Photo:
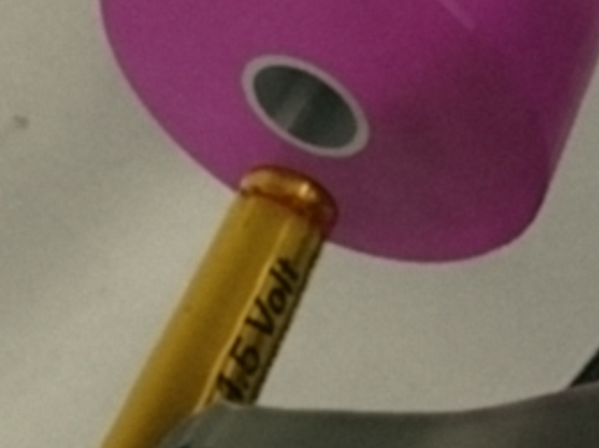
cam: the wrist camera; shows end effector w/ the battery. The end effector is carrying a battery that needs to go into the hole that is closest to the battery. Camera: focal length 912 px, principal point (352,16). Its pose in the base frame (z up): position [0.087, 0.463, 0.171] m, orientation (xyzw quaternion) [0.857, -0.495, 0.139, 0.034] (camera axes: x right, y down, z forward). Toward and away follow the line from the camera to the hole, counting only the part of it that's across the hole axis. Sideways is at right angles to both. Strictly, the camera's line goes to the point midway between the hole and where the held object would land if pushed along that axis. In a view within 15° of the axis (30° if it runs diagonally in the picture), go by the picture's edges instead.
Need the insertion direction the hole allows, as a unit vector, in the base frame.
[0.89, -0.16, -0.43]
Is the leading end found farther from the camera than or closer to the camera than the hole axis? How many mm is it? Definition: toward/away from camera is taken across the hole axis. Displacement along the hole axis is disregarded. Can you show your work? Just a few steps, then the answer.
Leading end at (293,194), hole at (304,107)
Gap along the axis ≈ 8.2 mm
Pushed straight in, it lands at (330,135)
Its miss has a component of 8.5 px farther from the camera
Scale that way ≈ 5.11 px/mm
Offset = 8.5 / 5.11 = 1.7 mm
=> 1.7 mm farther
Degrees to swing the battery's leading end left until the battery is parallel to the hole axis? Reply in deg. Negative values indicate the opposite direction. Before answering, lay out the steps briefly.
Leading end at (293,194)
20 mm back along its center line: (202,381)
If it were straight, that would be at (184,371)
The difference has a component of 20.4 px right
At about 11.61 px/mm, that's 20.4 / 11.61 = 1.8 mm
Its back end leans asin(1.8 / 20) = 5° that way, so its leading end points left
=> -5
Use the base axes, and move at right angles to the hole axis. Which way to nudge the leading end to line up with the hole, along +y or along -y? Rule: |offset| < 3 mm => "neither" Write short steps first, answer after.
Move right ≈ -3.9 mm, along [-0.07, -0.97, 0.22]
Move farther from the camera ≈ -1.7 mm, along [-0.46, -0.16, -0.87]
y: -3.9 × -0.97 + -1.7 × -0.16 = 4.1 mm
=> +y
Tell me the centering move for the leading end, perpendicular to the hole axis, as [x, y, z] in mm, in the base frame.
[1.0, 4.0, 0.6]
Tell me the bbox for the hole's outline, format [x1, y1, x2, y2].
[252, 64, 357, 148]
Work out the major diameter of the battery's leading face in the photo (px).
102
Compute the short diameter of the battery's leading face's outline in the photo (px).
49
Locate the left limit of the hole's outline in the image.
(254,75)
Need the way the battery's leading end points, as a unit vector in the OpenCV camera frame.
[0.35, -0.68, 0.64]
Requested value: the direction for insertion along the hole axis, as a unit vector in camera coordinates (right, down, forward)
[0.43, -0.64, 0.63]
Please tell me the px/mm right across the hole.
9.6
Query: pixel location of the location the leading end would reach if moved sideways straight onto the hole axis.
(265,166)
